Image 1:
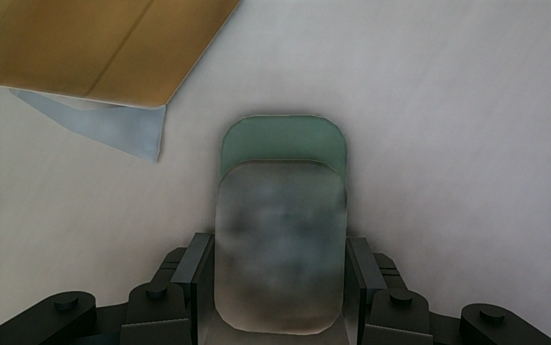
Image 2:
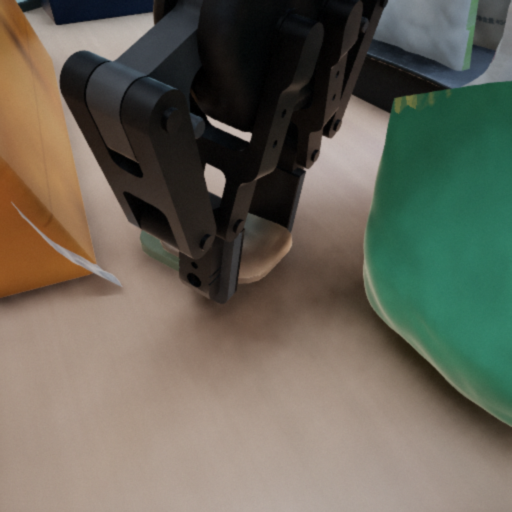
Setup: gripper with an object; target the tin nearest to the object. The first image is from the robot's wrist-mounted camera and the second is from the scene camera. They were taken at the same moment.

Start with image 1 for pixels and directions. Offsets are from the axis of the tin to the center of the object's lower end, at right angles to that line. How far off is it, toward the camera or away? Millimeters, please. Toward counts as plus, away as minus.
-12.7 mm
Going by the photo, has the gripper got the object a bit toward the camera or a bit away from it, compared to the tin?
A bit away from the camera, 12.7 mm.
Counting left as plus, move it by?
-0.7 mm
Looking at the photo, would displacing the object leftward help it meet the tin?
No
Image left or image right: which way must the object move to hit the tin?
Image right
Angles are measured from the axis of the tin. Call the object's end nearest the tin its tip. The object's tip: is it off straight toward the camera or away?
Away, by 3°.
